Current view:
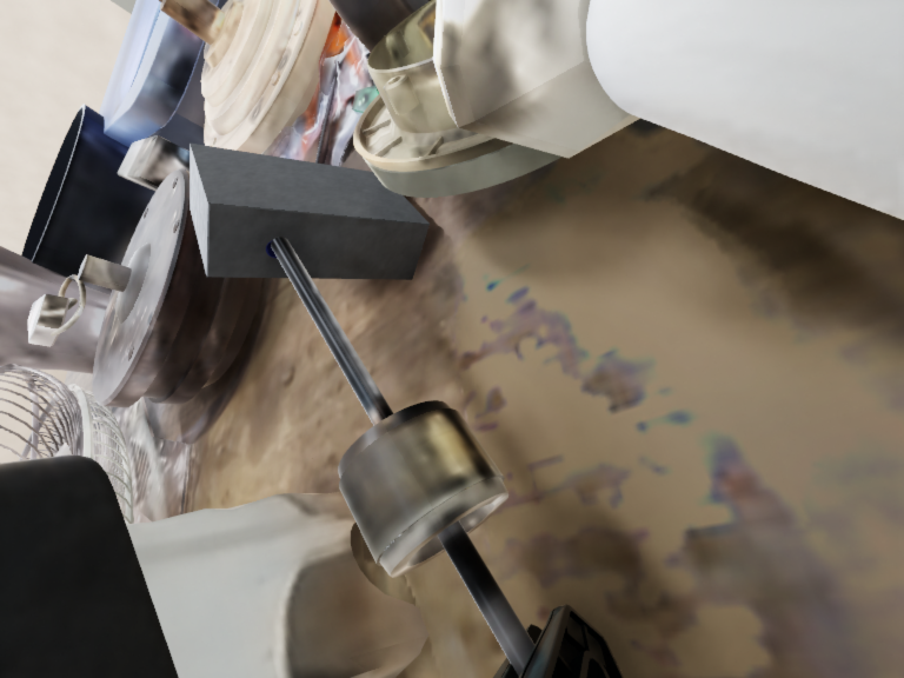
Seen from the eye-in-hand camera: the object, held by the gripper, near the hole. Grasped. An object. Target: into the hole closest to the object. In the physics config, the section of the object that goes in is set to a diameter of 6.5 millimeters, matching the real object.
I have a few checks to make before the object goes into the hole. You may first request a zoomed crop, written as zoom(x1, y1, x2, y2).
zoom(210, 190, 330, 310)
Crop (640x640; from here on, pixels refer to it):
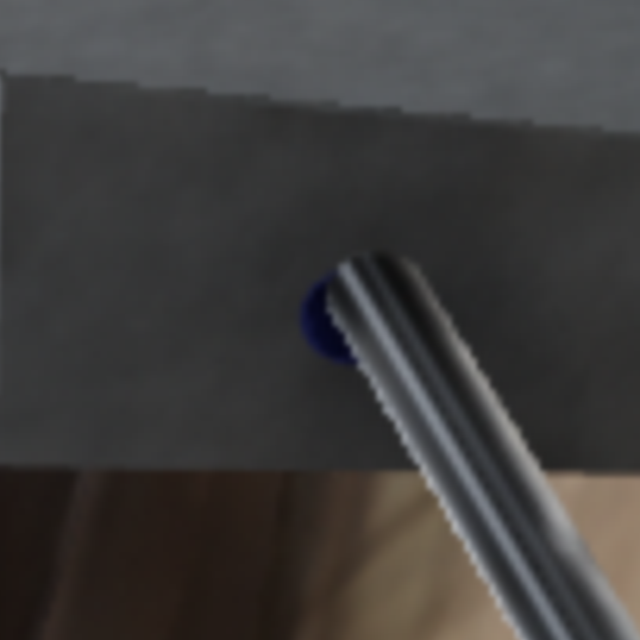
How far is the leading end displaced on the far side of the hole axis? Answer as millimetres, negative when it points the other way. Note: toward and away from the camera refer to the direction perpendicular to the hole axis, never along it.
-7.1
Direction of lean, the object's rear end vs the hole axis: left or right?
right
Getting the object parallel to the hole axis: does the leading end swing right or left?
right
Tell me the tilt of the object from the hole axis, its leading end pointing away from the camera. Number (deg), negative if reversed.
-10.5
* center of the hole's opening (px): (358, 316)
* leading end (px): (369, 281)
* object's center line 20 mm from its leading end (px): (478, 465)
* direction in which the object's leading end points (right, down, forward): [-0.54, -0.71, 0.46]
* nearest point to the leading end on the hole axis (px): (383, 371)
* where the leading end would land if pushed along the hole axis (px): (344, 228)
